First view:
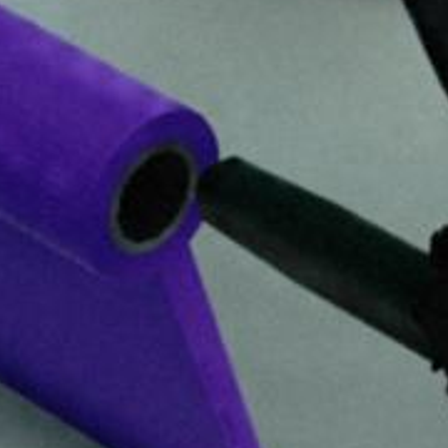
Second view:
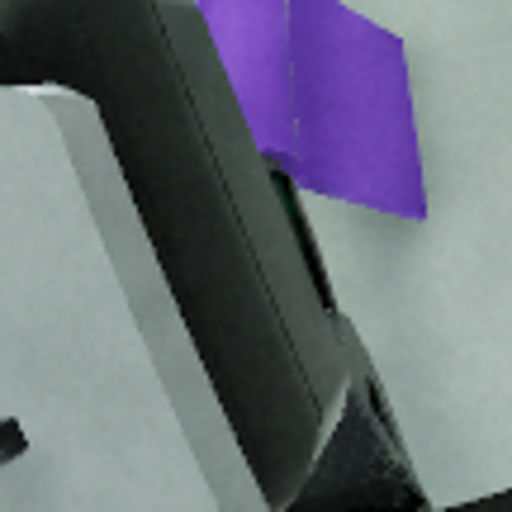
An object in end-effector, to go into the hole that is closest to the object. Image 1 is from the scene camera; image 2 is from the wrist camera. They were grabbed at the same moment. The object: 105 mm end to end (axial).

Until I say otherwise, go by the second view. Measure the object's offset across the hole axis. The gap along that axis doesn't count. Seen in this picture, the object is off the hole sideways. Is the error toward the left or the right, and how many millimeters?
Toward the right, 4.4 mm
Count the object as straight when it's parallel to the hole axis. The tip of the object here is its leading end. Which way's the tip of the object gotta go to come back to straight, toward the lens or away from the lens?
Away
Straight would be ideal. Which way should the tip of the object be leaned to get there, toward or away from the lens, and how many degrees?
Away from the lens, 5°
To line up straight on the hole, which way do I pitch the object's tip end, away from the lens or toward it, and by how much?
Away from the lens, 5°
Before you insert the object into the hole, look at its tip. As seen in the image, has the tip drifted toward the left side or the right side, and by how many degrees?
The left side, 13 degrees
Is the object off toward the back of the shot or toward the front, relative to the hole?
Toward the front
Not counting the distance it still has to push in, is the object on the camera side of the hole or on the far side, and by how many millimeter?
On the camera side, 3.1 mm.
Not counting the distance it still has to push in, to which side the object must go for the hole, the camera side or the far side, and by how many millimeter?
To the far side, 3.1 mm.
